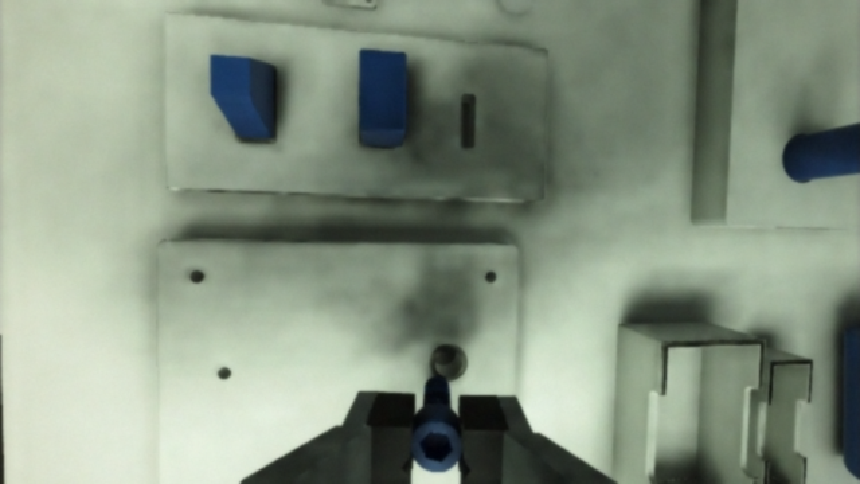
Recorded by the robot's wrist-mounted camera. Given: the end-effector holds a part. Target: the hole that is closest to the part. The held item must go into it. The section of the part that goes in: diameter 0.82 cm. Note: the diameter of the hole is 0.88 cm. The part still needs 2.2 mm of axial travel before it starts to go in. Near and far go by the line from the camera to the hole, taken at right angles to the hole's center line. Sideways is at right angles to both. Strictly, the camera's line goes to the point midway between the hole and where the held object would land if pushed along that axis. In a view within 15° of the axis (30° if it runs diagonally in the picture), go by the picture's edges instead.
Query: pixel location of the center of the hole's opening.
[449, 364]
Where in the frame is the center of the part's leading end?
[436, 388]
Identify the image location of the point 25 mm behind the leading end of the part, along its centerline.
[435, 438]
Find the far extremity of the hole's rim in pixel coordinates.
[453, 376]
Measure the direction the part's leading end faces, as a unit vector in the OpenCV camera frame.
[0.04, -0.04, 1.00]
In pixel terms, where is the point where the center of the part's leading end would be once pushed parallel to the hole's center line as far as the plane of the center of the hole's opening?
[435, 384]
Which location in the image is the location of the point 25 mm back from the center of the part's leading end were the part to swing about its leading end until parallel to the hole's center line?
[452, 437]
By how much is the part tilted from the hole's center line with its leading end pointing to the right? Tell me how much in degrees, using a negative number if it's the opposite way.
9
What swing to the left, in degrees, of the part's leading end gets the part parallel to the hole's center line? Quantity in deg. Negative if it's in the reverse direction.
9
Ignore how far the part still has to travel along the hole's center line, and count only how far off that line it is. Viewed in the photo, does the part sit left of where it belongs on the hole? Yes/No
Yes
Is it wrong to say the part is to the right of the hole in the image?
Yes
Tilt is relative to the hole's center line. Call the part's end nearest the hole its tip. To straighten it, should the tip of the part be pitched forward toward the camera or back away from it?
The tip should be pitched forward toward the camera.
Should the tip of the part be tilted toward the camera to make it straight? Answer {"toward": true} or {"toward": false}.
{"toward": true}
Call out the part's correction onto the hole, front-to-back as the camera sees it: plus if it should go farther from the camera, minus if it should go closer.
-4.7 mm
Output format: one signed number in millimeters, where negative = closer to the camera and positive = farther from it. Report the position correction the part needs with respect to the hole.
-4.7
